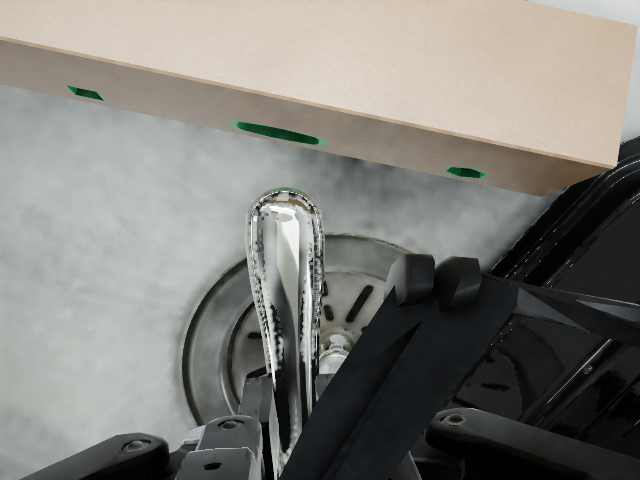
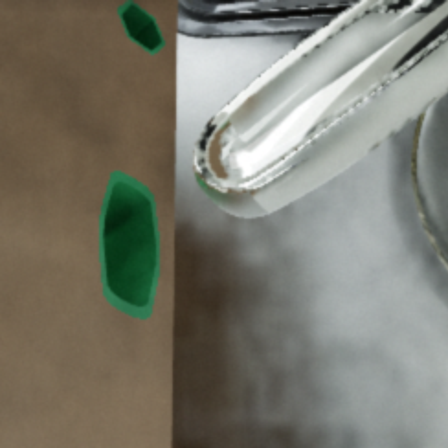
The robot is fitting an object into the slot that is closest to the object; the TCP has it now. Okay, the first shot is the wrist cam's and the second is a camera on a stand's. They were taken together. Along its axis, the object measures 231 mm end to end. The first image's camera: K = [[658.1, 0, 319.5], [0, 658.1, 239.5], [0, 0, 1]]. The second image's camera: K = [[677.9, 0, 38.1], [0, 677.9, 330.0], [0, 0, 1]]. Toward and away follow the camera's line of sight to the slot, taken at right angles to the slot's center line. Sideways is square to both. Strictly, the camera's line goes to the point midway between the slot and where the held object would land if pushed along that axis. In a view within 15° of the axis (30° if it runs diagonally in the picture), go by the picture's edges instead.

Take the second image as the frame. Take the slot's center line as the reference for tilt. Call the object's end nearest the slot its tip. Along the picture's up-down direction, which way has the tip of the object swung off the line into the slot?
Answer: Downward
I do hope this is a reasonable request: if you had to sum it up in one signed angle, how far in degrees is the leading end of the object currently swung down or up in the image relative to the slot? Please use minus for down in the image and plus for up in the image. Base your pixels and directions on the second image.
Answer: -2°
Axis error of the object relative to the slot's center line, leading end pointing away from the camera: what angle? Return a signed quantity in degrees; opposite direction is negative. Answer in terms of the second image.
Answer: -17
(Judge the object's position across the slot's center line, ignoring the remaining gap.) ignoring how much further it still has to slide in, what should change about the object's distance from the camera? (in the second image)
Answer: make it closer
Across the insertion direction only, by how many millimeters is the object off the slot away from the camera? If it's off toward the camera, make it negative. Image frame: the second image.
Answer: +4.5 mm
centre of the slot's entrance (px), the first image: (278, 133)
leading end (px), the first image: (282, 186)
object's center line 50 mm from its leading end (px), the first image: (292, 374)
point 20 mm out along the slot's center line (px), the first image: (262, 208)
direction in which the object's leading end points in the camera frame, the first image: [-0.05, -1.00, -0.08]
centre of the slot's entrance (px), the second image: (130, 242)
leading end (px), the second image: (204, 188)
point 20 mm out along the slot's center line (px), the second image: (230, 175)
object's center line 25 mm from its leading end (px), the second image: (369, 69)
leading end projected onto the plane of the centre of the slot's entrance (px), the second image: (143, 229)
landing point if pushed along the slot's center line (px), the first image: (292, 138)
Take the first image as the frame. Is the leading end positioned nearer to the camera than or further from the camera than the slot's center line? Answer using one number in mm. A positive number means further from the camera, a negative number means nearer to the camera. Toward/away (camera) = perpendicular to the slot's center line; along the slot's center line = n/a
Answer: +2.4
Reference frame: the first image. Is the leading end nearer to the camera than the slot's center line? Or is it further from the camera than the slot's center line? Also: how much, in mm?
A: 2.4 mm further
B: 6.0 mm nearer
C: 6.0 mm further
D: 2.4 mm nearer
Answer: A
